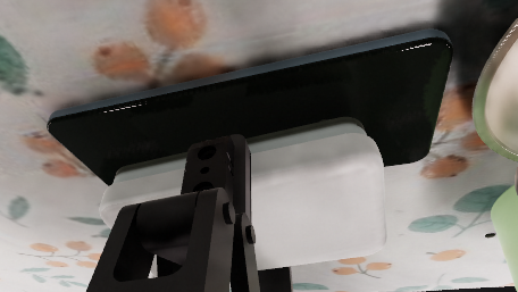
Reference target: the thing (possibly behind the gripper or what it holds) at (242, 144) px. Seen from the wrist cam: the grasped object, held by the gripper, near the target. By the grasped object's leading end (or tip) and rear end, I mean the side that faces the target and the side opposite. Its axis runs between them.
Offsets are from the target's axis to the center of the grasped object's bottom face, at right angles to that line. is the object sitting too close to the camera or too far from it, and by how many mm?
too far from the camera, 11 mm
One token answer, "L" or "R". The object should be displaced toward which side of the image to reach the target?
L
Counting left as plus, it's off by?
-1 mm
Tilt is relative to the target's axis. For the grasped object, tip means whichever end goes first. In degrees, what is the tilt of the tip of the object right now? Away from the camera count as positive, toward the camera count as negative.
+12°
